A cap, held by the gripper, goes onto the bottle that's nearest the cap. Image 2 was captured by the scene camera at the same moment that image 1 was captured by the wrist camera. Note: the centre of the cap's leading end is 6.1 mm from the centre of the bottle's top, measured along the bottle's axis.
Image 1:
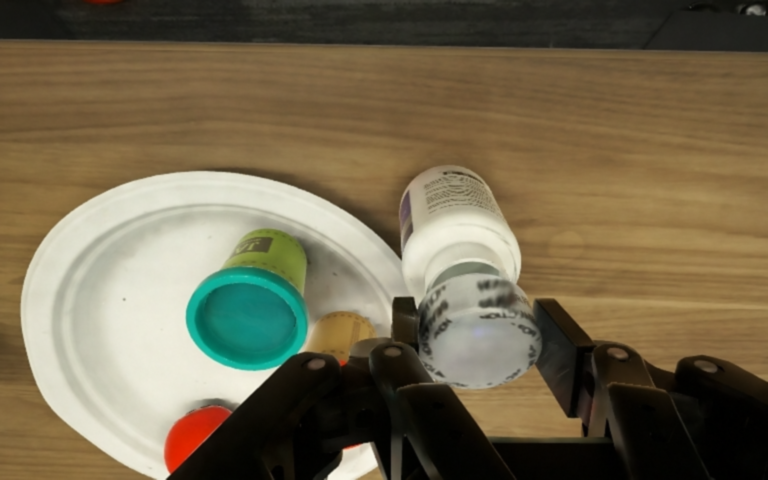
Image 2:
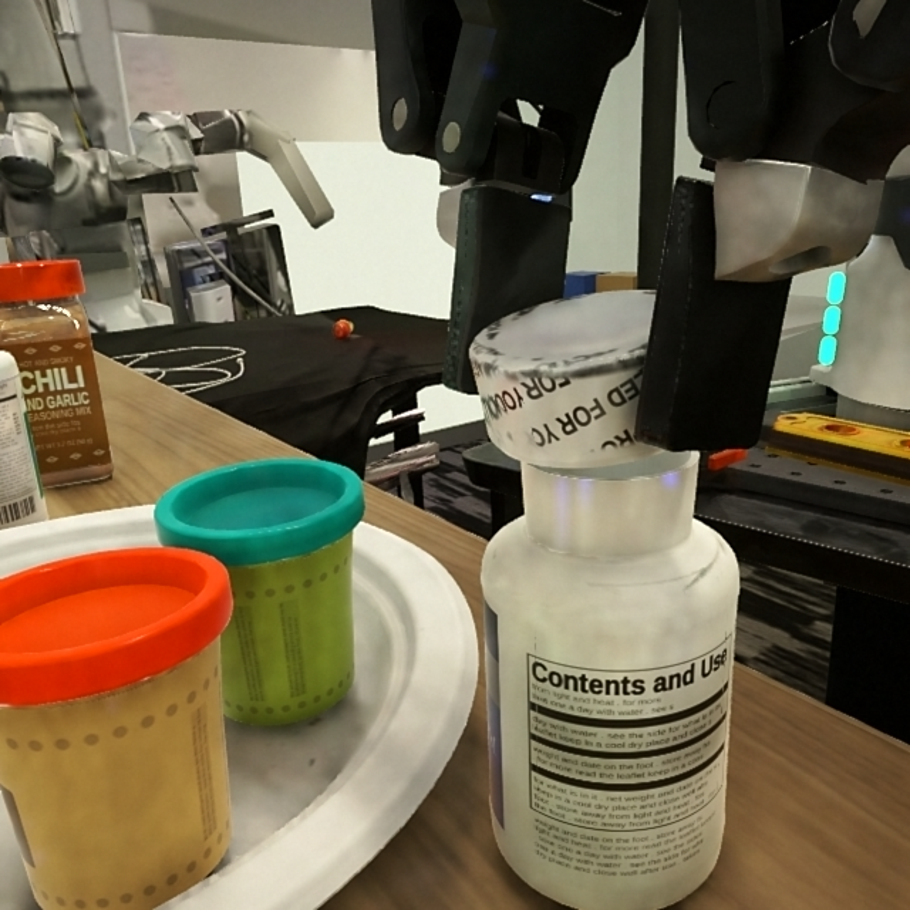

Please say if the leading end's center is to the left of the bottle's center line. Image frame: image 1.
yes
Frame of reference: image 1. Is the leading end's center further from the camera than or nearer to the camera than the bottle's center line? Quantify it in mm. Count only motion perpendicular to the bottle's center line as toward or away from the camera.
further, 2 mm
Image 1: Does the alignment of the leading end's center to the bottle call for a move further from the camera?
no
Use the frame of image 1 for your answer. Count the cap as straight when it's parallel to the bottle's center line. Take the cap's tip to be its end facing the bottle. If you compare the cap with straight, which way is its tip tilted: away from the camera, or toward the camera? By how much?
Toward the camera, 11.5 degrees
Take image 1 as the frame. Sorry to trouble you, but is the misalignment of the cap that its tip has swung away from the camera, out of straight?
No
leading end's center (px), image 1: (471, 312)
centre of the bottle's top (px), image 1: (469, 297)
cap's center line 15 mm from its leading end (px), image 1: (478, 347)
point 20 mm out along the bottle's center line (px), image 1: (478, 331)
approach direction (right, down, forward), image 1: [0.01, -0.44, 0.90]
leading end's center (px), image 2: (599, 420)
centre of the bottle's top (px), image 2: (608, 451)
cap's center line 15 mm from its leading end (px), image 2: (587, 338)
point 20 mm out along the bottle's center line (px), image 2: (609, 338)
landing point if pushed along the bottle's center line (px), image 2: (599, 454)
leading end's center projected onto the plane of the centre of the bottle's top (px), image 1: (469, 302)
